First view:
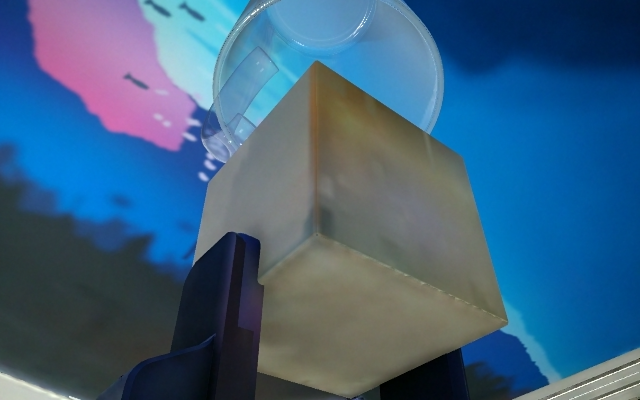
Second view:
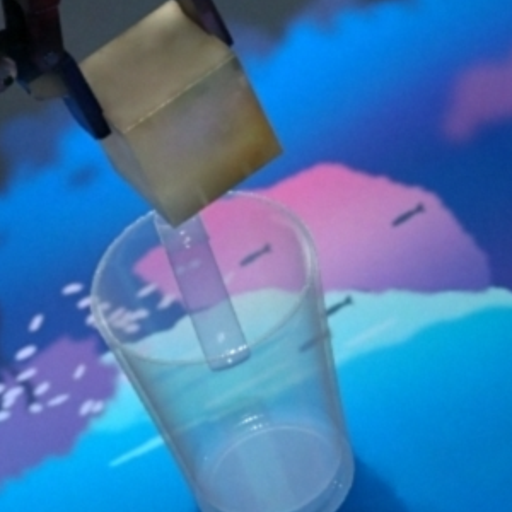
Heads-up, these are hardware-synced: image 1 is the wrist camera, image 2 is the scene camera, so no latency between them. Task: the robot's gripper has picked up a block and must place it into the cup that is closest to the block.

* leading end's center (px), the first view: (332, 169)
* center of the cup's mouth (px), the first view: (328, 102)
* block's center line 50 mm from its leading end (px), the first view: (339, 336)
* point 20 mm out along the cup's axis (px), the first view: (330, 129)
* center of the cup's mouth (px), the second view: (201, 275)
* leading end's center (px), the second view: (198, 161)
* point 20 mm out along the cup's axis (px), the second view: (189, 240)
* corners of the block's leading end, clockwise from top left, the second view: (113, 170), (221, 95), (285, 152), (174, 230)
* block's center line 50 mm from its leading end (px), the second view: (148, 64)
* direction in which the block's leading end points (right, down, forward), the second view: [0.40, 0.67, 0.62]
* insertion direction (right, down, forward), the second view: [0.29, 0.65, 0.71]
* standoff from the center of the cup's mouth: 64 mm
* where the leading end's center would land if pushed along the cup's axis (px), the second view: (238, 276)
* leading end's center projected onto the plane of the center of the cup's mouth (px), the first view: (325, 67)
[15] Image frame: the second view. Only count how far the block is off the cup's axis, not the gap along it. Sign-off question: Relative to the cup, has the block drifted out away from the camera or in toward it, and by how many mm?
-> In toward the camera, 7 mm
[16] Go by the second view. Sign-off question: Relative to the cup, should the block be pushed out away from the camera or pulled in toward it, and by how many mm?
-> Out away from the camera, 7 mm
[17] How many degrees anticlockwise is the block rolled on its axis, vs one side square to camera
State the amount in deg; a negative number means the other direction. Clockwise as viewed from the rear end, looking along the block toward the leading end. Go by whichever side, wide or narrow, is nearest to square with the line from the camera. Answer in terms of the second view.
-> 12.4
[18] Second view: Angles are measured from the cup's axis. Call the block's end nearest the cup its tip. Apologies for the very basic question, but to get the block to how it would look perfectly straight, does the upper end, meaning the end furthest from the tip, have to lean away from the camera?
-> No
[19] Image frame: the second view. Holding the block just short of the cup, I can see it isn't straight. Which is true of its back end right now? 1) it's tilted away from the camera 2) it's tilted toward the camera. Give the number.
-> 1
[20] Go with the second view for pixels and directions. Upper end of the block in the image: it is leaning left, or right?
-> left
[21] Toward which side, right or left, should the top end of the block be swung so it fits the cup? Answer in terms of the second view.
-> right
